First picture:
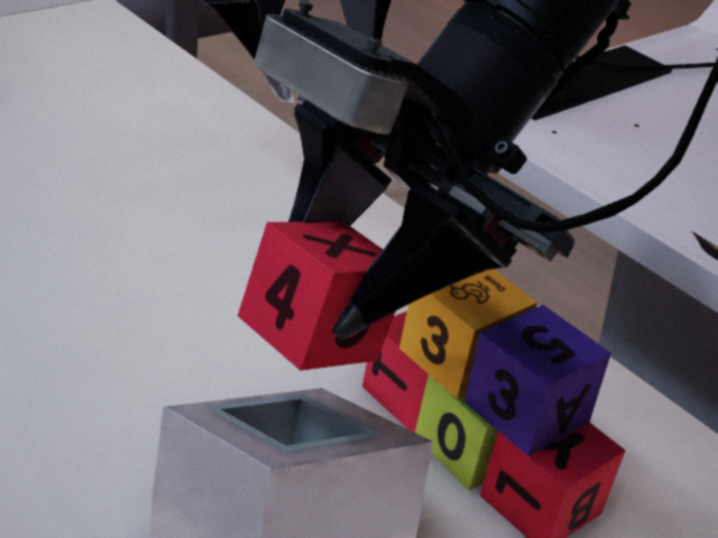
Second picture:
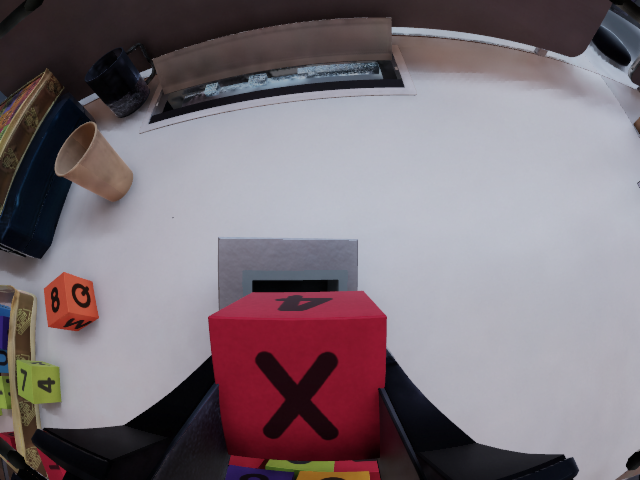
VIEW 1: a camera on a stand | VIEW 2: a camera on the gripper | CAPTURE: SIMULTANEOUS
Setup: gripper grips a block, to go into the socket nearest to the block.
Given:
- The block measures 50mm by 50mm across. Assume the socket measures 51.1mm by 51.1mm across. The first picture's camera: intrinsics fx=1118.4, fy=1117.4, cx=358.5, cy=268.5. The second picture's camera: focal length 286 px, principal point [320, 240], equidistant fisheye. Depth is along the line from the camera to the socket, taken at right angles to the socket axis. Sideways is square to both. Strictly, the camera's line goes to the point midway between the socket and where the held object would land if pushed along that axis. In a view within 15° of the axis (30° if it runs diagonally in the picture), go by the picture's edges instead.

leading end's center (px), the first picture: [307, 338]
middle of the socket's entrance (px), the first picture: [293, 420]
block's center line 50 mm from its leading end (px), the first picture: [339, 245]
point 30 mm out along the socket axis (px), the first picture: [302, 361]
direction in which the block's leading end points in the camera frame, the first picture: [-0.31, 0.88, 0.35]
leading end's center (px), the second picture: [308, 345]
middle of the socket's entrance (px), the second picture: [296, 322]
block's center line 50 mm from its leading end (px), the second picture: [298, 399]
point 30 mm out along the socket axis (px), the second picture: [305, 337]
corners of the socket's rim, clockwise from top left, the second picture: [252, 280], [338, 279], [337, 359], [254, 364]
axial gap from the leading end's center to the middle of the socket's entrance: 41.6 mm
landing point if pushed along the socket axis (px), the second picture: [295, 323]
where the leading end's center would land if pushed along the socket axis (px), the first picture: [295, 421]

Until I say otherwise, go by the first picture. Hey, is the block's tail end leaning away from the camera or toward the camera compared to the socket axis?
toward

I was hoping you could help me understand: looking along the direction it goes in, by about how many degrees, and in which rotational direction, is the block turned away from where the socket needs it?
2° counterclockwise

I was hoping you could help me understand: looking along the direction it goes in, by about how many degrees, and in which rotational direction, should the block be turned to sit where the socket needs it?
2° clockwise

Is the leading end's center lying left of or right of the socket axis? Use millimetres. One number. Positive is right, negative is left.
0.7
